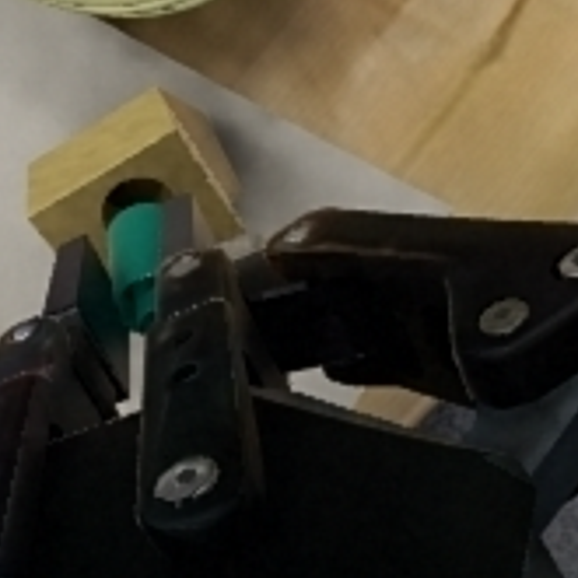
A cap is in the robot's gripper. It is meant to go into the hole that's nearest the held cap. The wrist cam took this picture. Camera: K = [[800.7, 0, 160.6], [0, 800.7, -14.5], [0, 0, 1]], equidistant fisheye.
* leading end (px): [146, 237]
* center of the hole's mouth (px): [139, 212]
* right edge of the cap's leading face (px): [184, 228]
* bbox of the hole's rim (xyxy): [101, 177, 177, 245]
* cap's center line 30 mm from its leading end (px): [155, 306]
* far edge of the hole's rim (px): [148, 244]
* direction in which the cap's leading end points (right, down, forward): [-0.08, -0.19, 0.98]
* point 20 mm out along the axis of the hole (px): [150, 250]
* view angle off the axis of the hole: 28°
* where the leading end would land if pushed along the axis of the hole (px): [139, 213]
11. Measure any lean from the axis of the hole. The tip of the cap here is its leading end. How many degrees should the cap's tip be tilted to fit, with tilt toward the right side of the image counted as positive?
-4°
